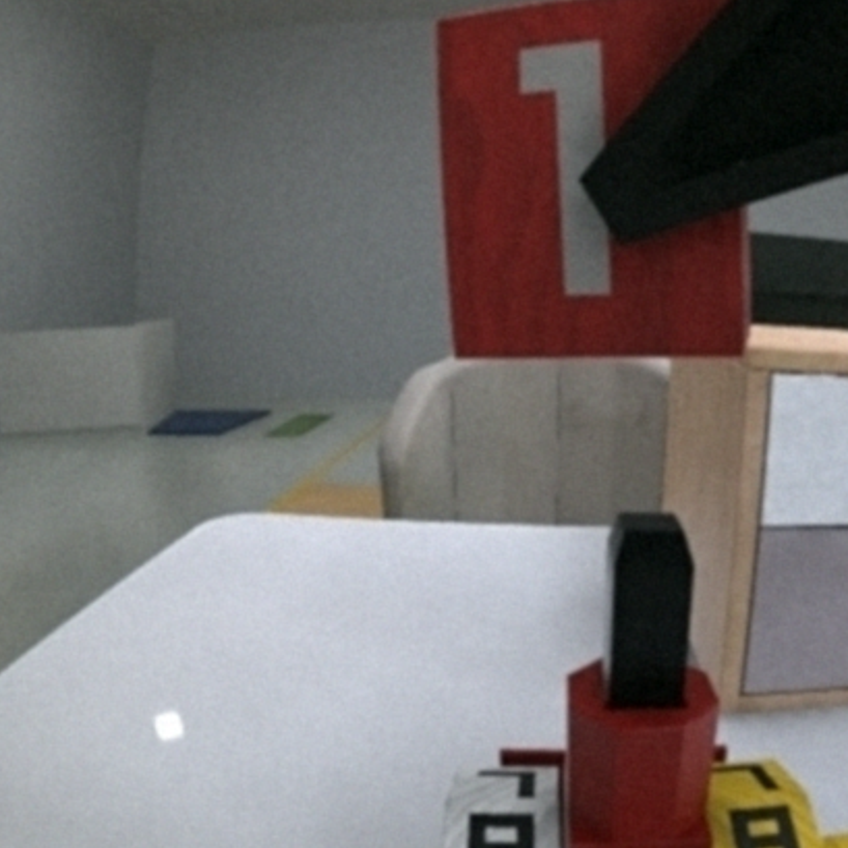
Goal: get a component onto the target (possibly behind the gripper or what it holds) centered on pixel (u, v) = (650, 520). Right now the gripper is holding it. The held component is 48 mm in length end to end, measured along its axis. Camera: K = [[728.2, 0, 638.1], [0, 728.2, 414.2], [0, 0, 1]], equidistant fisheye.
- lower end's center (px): [607, 346]
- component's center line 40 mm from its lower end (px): [595, 67]
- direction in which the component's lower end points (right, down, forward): [0.04, 0.96, 0.26]
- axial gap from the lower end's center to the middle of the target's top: 26 mm
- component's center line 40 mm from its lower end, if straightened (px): [620, 74]
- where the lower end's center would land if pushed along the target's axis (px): [601, 517]
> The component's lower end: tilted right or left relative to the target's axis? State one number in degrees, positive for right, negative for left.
+5
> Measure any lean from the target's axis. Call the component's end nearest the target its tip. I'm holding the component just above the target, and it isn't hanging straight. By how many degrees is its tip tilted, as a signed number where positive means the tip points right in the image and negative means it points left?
5°
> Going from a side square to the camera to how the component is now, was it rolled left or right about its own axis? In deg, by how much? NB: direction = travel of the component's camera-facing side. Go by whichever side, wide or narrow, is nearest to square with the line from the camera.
left, 14 degrees
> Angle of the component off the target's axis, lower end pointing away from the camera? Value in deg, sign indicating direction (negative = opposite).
+6
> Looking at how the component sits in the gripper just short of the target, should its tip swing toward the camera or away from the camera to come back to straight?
Its tip should swing 6° toward the camera.
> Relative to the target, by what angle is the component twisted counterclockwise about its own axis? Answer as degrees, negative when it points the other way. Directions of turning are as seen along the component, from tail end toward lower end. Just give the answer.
-13
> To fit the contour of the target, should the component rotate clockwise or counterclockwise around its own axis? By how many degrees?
counterclockwise, 13 degrees
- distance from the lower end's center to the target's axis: 7 mm
